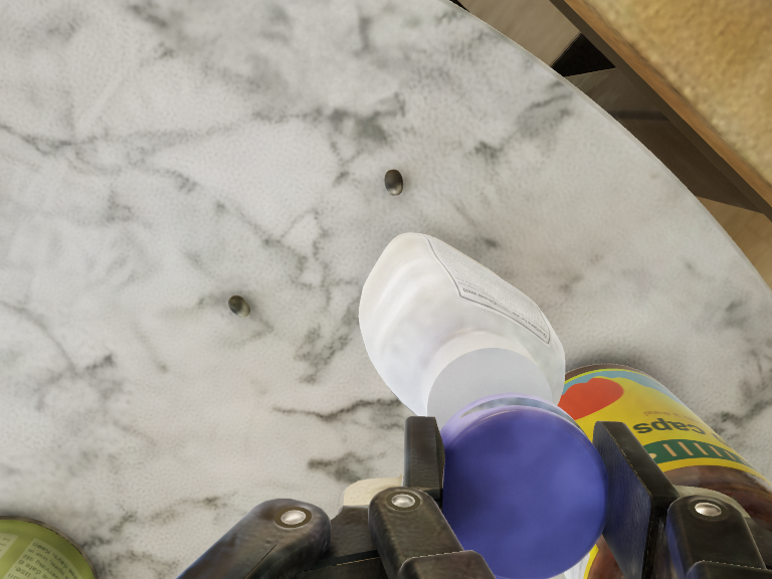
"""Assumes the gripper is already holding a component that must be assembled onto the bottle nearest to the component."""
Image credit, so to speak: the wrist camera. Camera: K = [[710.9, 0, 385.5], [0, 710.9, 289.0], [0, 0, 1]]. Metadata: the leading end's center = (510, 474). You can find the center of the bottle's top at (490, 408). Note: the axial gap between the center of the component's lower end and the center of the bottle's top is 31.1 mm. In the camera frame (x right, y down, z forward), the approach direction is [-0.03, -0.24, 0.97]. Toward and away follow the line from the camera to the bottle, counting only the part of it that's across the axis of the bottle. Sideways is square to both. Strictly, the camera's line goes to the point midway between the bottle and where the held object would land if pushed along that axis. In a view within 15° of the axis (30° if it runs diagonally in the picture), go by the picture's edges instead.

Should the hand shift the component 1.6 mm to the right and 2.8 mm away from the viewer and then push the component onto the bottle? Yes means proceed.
No. That move goes the wrong way. Tilt the component's tail end 7° away from the viewer, pivoting on its leading end. Shift the component 1.6 mm to the right and 2.8 mm toward the viewer. Then guide it straight on.
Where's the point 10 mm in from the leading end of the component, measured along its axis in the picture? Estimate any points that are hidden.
(518, 491)
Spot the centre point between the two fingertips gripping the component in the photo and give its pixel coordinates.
(510, 454)
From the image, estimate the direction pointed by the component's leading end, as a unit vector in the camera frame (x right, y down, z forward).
[0.01, -0.12, 0.99]
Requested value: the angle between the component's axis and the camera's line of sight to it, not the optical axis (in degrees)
23
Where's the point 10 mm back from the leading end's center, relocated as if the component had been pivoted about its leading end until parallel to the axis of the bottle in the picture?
(519, 496)
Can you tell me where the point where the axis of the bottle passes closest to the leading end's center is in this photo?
(513, 461)
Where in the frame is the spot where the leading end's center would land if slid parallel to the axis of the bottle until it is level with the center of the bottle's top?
(488, 419)
